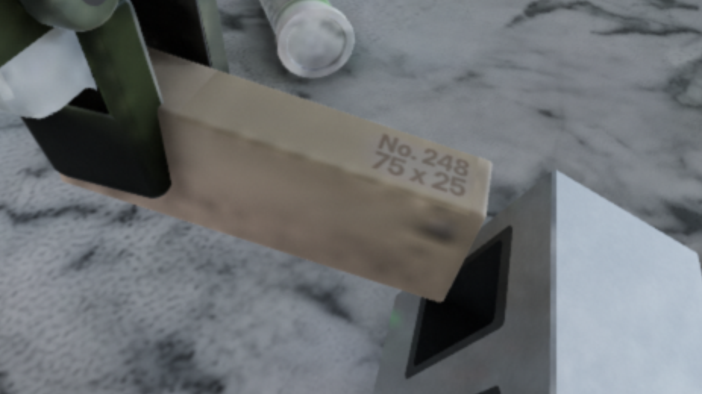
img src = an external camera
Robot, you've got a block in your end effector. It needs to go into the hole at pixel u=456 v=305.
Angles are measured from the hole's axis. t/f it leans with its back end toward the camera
false
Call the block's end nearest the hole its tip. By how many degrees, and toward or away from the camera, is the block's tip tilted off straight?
14 degrees, toward the camera.
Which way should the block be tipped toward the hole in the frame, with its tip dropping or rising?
dropping
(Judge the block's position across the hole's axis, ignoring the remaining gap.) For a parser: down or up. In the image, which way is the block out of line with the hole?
up
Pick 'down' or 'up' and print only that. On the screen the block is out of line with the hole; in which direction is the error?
up
